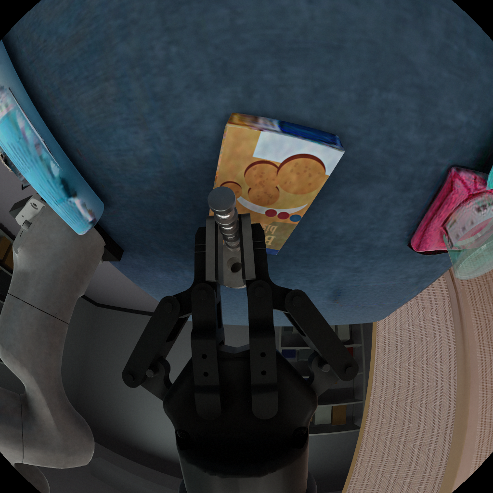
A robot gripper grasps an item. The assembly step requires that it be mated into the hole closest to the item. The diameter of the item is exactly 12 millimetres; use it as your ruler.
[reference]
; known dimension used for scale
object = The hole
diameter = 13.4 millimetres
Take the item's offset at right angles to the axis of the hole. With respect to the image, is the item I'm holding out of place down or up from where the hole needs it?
up
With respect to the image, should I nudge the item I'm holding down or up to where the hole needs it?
down
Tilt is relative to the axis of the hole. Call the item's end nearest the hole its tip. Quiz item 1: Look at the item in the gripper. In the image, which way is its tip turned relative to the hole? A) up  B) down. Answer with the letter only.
B
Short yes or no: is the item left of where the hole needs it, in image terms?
No
